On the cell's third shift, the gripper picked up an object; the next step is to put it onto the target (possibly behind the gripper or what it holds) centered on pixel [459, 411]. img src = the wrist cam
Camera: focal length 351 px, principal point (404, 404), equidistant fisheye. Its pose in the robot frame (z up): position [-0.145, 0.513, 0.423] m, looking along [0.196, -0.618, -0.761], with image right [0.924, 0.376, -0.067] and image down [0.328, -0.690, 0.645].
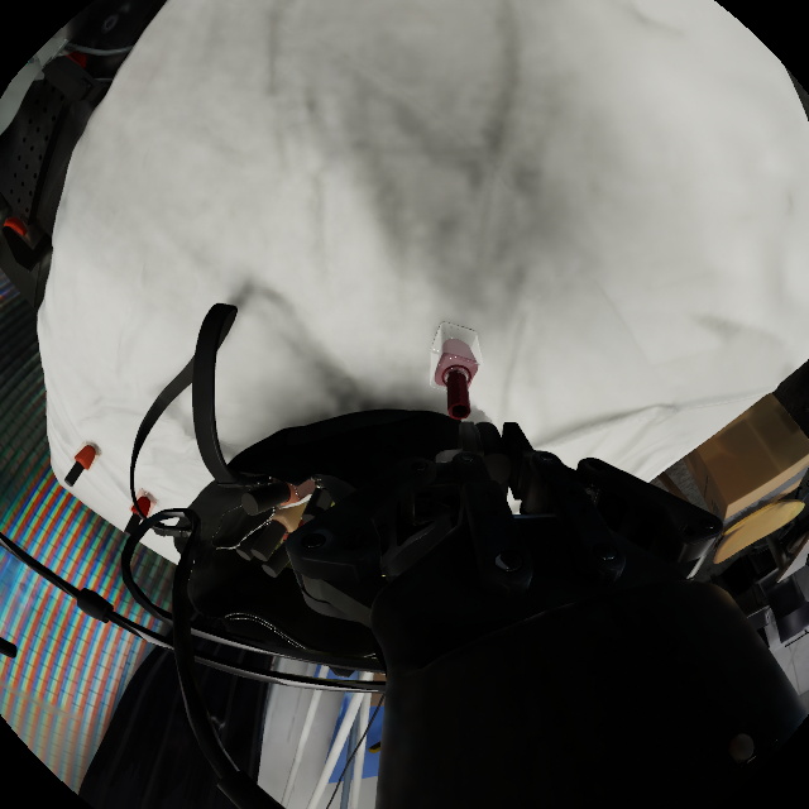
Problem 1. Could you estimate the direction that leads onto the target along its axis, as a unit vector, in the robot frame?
[0.00, 0.00, -1.00]
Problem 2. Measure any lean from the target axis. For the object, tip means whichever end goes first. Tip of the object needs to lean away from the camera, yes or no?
No
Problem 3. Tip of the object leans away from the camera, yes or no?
Yes
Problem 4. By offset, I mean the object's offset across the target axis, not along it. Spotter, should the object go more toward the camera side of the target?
Yes
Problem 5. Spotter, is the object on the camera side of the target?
No
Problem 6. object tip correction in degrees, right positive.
4
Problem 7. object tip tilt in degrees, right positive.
-4
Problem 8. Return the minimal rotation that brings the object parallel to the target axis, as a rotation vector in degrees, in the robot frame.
[19, 7, 0]
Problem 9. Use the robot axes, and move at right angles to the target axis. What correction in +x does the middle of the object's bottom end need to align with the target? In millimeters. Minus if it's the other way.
-12.8
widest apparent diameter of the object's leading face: 32 px
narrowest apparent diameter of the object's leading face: 28 px
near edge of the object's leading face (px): (481, 421)
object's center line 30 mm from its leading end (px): (492, 464)
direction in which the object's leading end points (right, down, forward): [0.06, -0.34, 0.94]
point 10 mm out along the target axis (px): (460, 424)
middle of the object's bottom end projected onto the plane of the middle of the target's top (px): (480, 417)
